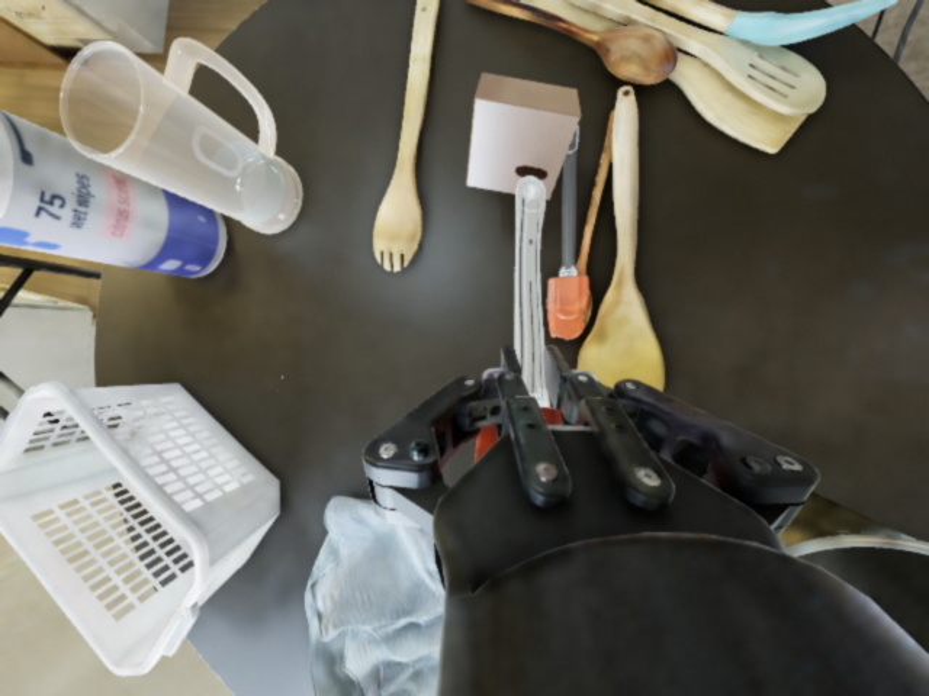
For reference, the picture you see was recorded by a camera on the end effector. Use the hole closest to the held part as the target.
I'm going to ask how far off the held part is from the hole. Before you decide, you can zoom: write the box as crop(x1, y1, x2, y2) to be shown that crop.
crop(460, 150, 610, 300)
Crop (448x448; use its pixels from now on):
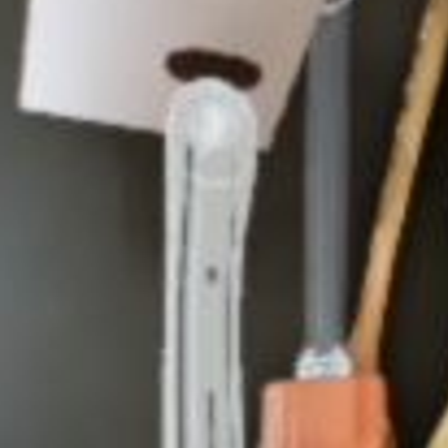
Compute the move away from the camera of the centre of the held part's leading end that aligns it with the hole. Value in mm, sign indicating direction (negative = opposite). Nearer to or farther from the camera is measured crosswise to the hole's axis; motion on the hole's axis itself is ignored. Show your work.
Leading end at (210, 85), hole at (213, 69)
Gap along the axis ≈ 5.8 mm
Pushed straight in, it lands at (211, 73)
Its miss has a component of 3.2 px away from the camera
Scale that way ≈ 3.94 px/mm
Offset = 3.2 / 3.94 = 0.8 mm
Answer: -0.8
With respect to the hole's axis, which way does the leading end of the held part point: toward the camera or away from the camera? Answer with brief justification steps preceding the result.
Leading end at (210, 85)
50 mm back along its center line: (208, 241)
If it were straight, that would be at (206, 203)
The difference has a component of 42.2 px away from the camera
At about 3.74 px/mm, that's 42.2 / 3.74 = 11.3 mm
Its back end leans asin(11.3 / 50) = 13° that way, so its leading end points toward the camera
Answer: Toward
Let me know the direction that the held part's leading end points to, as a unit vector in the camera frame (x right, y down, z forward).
[0.08, -0.95, 0.30]
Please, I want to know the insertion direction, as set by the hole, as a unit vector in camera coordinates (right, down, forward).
[0.14, -0.86, 0.50]
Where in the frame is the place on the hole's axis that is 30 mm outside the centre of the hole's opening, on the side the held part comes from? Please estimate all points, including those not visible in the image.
(211, 135)
